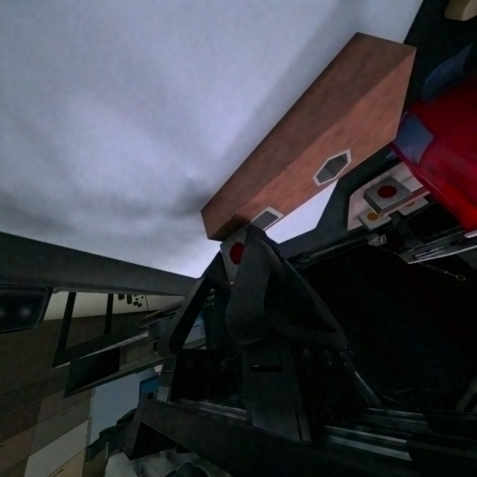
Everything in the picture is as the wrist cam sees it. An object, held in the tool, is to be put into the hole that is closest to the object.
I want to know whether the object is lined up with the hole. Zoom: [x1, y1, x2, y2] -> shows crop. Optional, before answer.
[160, 140, 310, 290]
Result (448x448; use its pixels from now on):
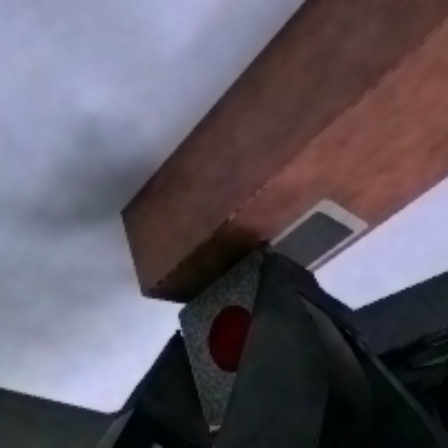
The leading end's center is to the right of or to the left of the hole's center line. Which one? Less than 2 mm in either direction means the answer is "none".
left
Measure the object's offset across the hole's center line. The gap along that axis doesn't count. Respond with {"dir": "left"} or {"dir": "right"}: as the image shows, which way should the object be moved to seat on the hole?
{"dir": "right"}
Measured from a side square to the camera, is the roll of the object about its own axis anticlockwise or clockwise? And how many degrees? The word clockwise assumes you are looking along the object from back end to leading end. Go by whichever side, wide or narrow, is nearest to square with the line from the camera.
33 deg anticlockwise
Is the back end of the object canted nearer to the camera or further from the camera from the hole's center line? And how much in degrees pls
2 deg further
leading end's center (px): (235, 286)
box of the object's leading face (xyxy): [175, 245, 297, 317]
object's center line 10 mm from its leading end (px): (246, 313)
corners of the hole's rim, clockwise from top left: (223, 286), (318, 209), (355, 231), (266, 296)
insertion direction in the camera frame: [-0.31, -0.84, 0.45]
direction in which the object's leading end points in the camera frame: [-0.33, -0.84, 0.42]
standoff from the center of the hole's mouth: 2.2 mm
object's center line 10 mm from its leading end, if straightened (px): (245, 313)
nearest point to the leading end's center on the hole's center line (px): (291, 264)
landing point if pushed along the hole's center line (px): (233, 280)
